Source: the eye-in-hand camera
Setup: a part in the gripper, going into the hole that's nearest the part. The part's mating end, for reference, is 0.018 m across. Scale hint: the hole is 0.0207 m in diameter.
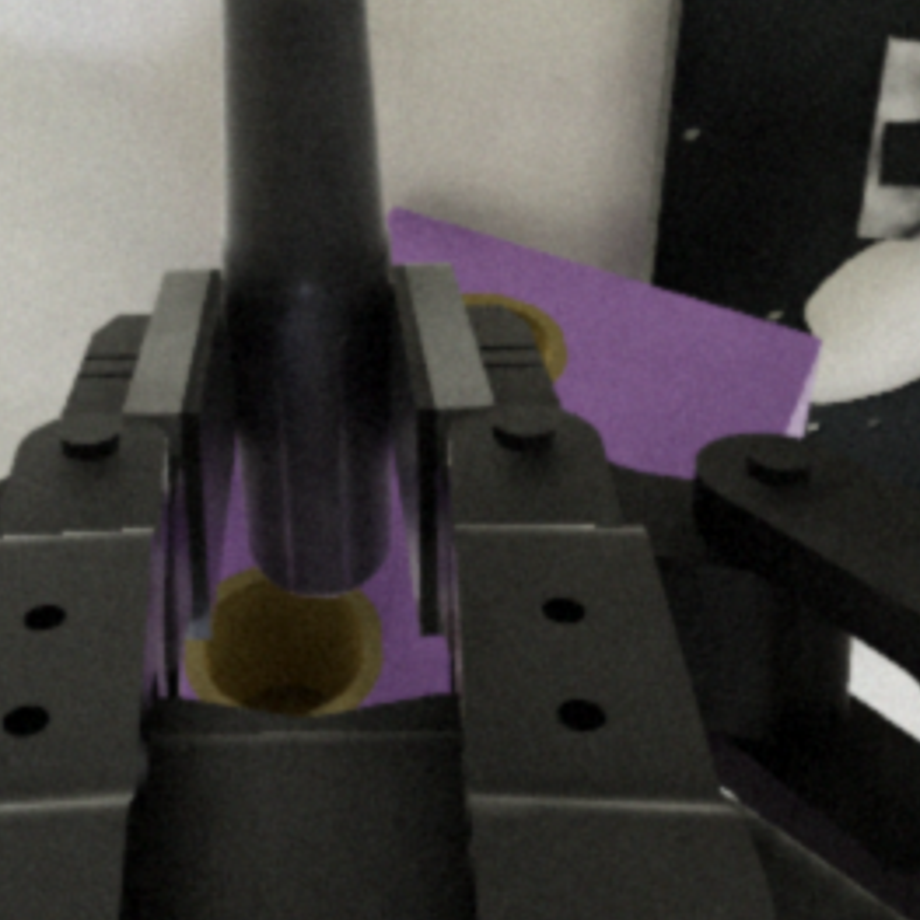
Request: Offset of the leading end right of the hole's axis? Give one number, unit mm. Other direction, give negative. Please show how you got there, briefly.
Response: Leading end at (320, 551), hole at (283, 643)
Gap along the axis ≈ 13.8 mm
Pushed straight in, it lands at (323, 624)
Its miss has a component of 41.0 px right
Scale that way ≈ 7.87 px/mm
Offset = 41.0 / 7.87 = 5.2 mm
=> 5.2
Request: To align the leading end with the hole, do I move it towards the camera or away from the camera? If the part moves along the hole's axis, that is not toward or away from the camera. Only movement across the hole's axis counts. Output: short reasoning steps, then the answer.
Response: Leading end at (320, 551), hole at (283, 643)
Gap along the axis ≈ 13.8 mm
Pushed straight in, it lands at (323, 624)
Its miss has a component of 17.1 px away from the camera
Scale that way ≈ 6.71 px/mm
Offset = 17.1 / 6.71 = 2.5 mm
=> towards
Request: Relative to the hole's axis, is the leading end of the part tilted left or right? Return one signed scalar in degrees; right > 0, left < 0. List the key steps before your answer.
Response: Leading end at (320, 551)
50 mm back along its center line: (304, 224)
If it were straight, that would be at (306, 226)
The difference has a component of 2.5 px left
At about 9.62 px/mm, that's 2.5 / 9.62 = 0.3 mm
Its tail end leans asin(0.3 / 50) = 0° that way
=> 0
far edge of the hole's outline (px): (280, 575)
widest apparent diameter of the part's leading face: 132 px
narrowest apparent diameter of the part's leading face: 105 px
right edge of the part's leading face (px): (386, 547)
